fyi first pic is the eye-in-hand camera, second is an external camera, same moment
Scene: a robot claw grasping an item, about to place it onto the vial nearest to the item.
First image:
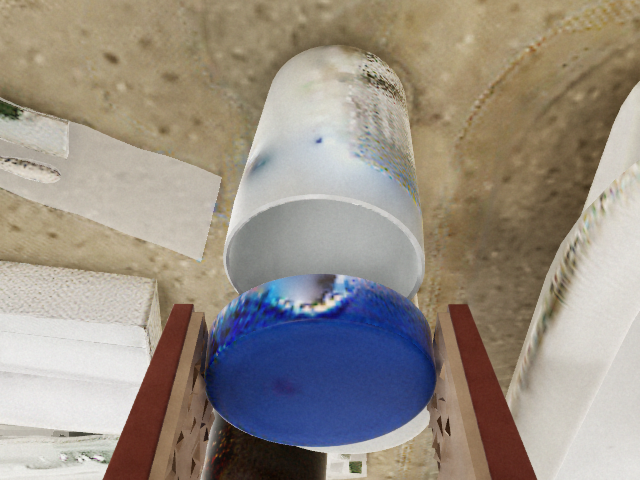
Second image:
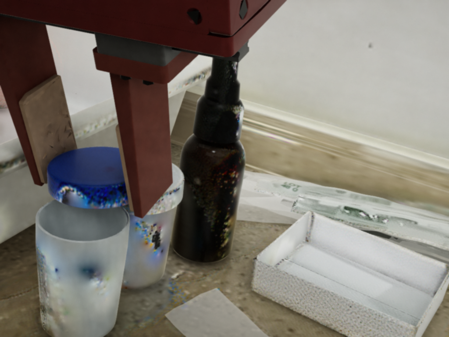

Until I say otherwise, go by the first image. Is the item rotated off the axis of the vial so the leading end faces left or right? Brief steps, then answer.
Leading end at [319, 346]
10 mm back along its center line: [320, 394]
If it were straight, that would be at [316, 394]
The difference has a component of 4.7 px right
At about 5.85 px/mm, that's 4.7 / 5.85 = 0.8 mm
Its back end leans asin(0.8 / 10) = 5° that way, so its leading end points left
=> left
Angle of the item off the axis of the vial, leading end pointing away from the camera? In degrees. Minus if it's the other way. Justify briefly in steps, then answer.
Leading end at [319, 346]
10 mm back along its center line: [320, 394]
If it were straight, that would be at [316, 394]
The difference has a component of 0.4 px towards the camera
At about 3.17 px/mm, that's 0.4 / 3.17 = 0.1 mm
Its back end leans asin(0.1 / 10) = 1° that way, so its leading end points away from the camera
=> 1
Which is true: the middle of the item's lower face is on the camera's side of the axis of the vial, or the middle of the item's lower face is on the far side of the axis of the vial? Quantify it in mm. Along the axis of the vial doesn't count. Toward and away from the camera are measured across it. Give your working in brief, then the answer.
The first image: leading end at [319, 346], vial at [323, 270]
The second image: leading end at [99, 186], vial at [83, 216]
Let g be the gap along the axis, d the offset away from the first image's camera, and s the offset to the right in the first image
s ≈ 0.5 mm
In the first image it looks 13.8 mm out along the axis: 0.75 g + 0.66 d = 13.8
In the second image it looks 5.8 mm across the axis (right is positive): 0.63 d - 0.78 s = 5.8
Solving: g = 9.8 mm, d = 9.8 mm
=> 9.8 mm to the far side
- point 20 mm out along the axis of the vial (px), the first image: [315, 363]
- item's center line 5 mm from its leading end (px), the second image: [99, 174]
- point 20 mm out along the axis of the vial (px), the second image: [85, 171]
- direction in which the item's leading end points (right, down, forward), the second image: [-0.06, 0.91, 0.40]
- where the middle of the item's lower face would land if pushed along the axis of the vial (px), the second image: [98, 207]
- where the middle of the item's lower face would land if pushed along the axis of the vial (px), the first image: [323, 304]
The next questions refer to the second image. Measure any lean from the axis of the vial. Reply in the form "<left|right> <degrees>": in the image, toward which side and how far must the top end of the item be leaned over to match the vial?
right 4
